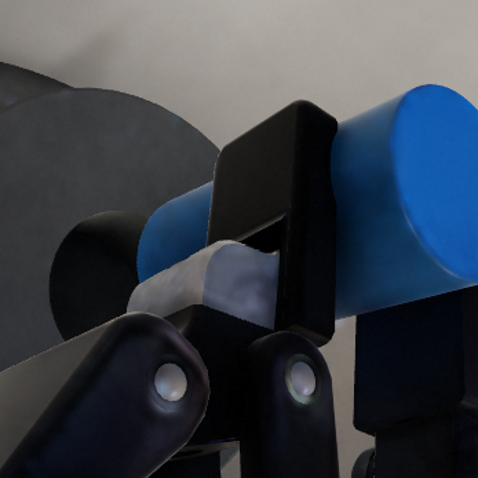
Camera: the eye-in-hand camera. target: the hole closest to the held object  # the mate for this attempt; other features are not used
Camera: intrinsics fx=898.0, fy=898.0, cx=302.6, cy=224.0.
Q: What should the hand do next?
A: Tilt the held object's tail end 3° toward the bottom of the picture and 2° toward the viewer, pivoting on its leading end. Then slide it straight in.
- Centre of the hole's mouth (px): [126, 292]
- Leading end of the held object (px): [202, 272]
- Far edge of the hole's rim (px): [191, 275]
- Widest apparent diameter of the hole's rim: 167 px
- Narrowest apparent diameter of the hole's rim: 143 px
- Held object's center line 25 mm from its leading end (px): [293, 240]
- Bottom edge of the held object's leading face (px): [224, 348]
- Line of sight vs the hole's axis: 33°
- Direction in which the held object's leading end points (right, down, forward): [-0.69, 0.25, 0.68]
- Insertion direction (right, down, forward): [-0.68, 0.19, 0.71]
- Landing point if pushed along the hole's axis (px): [120, 294]
